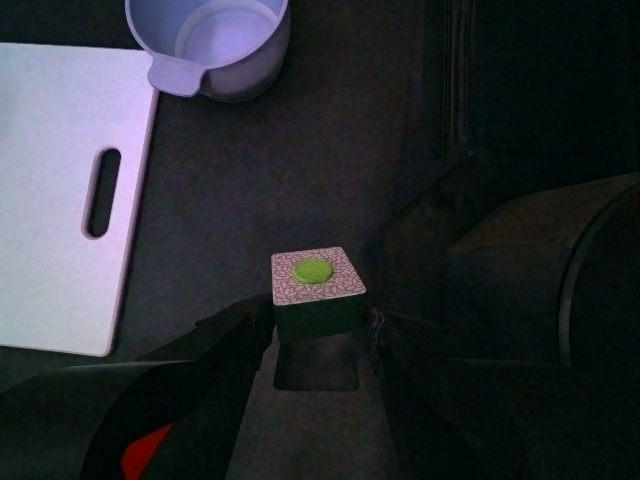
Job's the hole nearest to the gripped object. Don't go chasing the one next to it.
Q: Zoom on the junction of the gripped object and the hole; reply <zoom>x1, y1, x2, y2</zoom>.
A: <zoom>200, 220, 430, 450</zoom>
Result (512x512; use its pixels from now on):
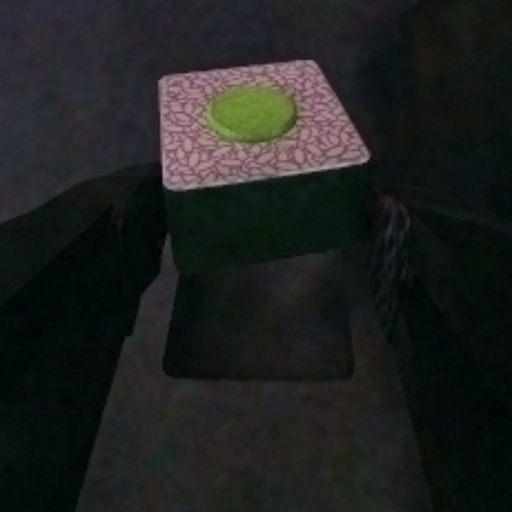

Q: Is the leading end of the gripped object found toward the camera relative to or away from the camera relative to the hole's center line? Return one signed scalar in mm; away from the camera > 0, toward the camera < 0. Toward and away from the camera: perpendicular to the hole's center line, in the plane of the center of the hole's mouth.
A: +3

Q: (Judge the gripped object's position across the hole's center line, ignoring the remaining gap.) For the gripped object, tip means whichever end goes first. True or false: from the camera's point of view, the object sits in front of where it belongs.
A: False

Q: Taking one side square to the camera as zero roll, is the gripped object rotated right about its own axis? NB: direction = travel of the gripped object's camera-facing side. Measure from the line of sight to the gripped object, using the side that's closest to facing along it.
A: yes

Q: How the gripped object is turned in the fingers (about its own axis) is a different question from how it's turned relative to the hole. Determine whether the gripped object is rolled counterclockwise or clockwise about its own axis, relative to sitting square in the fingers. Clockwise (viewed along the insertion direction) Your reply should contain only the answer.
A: counterclockwise

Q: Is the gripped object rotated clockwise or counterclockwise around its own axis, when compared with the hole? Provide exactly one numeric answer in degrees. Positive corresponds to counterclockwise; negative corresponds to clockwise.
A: +13

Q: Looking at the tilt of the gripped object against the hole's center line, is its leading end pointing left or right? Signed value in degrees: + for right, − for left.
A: -1

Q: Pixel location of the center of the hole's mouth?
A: (260, 288)

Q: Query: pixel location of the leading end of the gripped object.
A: (255, 191)

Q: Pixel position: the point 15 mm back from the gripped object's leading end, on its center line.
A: (254, 137)

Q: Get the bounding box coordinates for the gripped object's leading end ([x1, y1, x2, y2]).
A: [167, 128, 367, 281]

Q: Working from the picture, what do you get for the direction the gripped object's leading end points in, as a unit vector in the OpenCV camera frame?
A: [0.01, 0.89, 0.47]

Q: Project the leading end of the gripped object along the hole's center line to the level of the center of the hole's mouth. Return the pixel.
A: (259, 276)

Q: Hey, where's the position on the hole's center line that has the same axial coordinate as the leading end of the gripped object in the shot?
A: (257, 202)

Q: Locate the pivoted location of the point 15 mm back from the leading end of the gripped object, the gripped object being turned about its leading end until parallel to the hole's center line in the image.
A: (253, 138)

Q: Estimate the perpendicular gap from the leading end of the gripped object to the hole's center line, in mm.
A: 3 mm
